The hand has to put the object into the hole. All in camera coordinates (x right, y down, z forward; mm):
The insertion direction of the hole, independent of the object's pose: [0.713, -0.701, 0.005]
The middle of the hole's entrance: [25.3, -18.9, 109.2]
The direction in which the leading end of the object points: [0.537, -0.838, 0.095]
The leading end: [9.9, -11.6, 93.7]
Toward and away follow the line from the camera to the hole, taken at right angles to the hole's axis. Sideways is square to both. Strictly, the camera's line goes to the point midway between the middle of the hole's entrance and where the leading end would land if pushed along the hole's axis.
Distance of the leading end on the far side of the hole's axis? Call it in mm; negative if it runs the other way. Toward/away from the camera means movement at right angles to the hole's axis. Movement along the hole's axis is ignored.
-15.5
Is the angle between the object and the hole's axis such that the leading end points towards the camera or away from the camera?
away
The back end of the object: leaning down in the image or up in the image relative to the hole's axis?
down
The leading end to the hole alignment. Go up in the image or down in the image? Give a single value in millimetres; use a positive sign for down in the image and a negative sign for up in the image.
5.3
